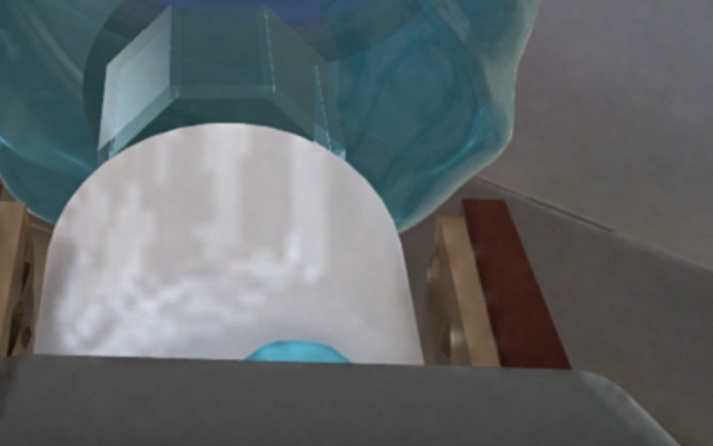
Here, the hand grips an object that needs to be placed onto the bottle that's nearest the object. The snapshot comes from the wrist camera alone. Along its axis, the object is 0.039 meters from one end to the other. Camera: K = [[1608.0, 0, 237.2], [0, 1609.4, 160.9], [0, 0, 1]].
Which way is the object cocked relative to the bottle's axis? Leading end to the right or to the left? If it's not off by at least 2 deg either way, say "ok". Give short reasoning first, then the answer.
Leading end at (225, 283)
10 mm back along its center line: (226, 349)
If it were straight, that would be at (227, 349)
The difference has a component of 1.1 px to the left
At about 12.37 px/mm, that's 1.1 / 12.37 = 0.1 mm
Its rear end leans asin(0.1 / 10) = 1° that way, so its leading end points to the right
=> ok
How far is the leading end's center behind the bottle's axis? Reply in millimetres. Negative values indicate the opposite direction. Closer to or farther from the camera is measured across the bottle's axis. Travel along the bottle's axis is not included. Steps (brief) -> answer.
Leading end at (225, 283), bottle at (221, 195)
Gap along the axis ≈ 19.4 mm
Pushed straight on, it lands at (221, 176)
Its miss has a component of 19.2 px toward the viewer
Scale that way ≈ 9.03 px/mm
Offset = 19.2 / 9.03 = 2.1 mm
=> -2.1
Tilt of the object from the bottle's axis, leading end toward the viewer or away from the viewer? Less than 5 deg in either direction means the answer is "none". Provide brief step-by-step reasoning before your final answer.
If it were straight, the object would be seen about 32° from end-on
It's seen about 32° from end-on
Its rear end leans 32 - 32 = 0°
=> none
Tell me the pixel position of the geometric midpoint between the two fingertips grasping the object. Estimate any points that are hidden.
(226, 317)
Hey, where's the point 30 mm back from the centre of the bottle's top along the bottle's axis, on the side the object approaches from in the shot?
(228, 374)
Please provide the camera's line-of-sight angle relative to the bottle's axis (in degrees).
29 deg
